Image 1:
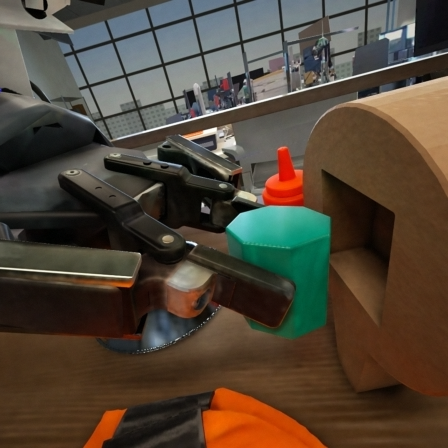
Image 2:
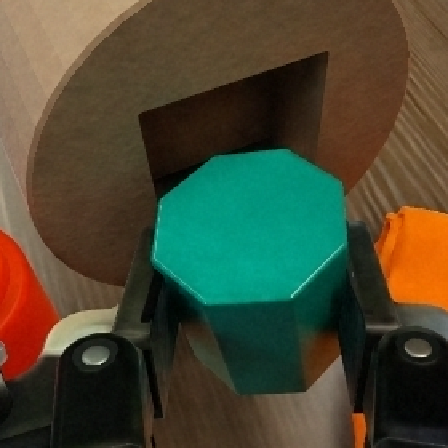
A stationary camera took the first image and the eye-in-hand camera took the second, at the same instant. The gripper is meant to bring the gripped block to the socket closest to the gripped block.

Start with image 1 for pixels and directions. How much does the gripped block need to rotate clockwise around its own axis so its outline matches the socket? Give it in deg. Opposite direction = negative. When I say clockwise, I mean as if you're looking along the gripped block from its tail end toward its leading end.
7
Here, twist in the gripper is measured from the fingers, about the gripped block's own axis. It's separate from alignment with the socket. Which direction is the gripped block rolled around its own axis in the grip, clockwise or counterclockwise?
Counterclockwise
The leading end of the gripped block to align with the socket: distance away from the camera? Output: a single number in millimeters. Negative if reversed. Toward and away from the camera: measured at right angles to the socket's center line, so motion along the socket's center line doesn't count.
-7
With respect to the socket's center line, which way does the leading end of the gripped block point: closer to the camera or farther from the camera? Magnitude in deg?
18 degrees closer
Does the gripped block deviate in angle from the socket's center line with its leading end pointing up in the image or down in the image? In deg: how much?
20 degrees down
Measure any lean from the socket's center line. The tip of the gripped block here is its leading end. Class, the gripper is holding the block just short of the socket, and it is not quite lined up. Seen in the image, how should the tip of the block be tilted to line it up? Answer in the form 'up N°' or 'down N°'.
up 20°
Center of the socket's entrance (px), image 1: [348, 241]
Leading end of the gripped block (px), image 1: [328, 272]
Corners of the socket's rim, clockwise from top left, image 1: [321, 168], [395, 213], [380, 330], [324, 256]
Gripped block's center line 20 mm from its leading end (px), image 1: [276, 265]
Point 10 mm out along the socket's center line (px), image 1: [321, 248]
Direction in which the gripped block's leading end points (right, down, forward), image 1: [0.91, 0.05, -0.41]
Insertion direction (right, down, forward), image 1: [0.97, -0.24, -0.05]
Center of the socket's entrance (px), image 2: [240, 159]
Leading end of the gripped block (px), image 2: [261, 212]
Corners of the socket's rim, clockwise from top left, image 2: [137, 114], [329, 49], [312, 190], [168, 249]
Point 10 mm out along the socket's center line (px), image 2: [261, 189]
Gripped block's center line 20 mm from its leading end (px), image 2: [263, 281]
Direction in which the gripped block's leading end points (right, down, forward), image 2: [-0.04, -0.81, 0.58]
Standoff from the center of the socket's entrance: 8 mm
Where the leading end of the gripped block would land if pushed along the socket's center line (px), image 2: [245, 189]
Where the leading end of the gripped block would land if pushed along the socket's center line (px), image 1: [349, 267]
